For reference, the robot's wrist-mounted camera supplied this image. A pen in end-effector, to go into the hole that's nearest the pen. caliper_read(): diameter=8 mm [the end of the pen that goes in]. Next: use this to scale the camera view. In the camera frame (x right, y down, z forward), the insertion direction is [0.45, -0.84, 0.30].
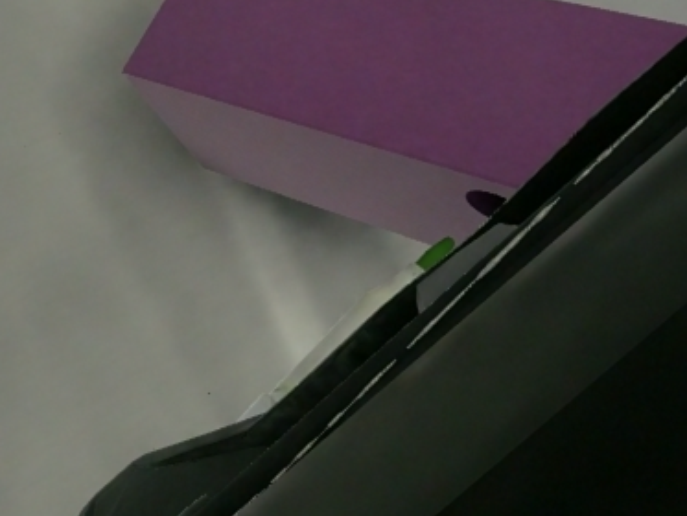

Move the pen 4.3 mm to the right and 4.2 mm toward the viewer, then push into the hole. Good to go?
No. Tilt the pen's back end 17° to the right, pivoting on its leading end. Then make that move, and slide it straight in.
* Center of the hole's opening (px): [498, 209]
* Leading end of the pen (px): [452, 238]
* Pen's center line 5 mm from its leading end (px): [430, 262]
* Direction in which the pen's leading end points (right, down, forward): [0.69, -0.69, 0.24]
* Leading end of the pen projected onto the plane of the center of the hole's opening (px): [467, 205]
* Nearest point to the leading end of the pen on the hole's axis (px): [483, 242]
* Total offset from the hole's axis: 6.0 mm
